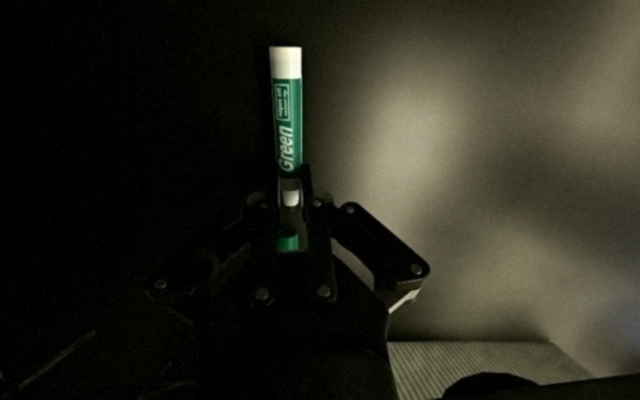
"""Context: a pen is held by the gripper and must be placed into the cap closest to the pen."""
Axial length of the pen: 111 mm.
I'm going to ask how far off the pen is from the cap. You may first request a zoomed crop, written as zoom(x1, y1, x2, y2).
zoom(240, 150, 350, 260)
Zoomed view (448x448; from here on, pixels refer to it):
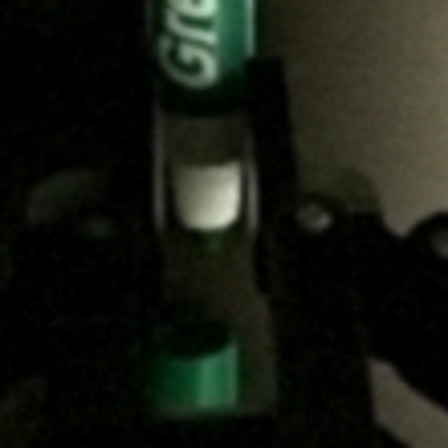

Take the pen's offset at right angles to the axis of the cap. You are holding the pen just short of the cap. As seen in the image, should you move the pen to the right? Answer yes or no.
No

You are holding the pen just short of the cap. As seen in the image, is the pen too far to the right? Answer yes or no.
Yes

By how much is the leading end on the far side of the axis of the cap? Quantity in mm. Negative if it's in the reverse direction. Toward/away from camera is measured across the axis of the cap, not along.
+3.1

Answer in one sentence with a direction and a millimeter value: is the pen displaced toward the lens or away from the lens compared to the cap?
It is displaced 3.1 mm away from the lens.

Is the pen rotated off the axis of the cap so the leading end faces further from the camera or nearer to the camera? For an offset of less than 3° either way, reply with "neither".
further
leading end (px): (208, 248)
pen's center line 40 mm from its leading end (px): (201, 47)
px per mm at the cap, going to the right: 5.3
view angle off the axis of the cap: 60°
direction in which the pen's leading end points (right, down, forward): [-0.02, 0.88, 0.47]
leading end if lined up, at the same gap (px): (190, 255)
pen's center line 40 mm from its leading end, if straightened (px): (205, 41)
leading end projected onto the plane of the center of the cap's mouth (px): (209, 328)
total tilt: 5°
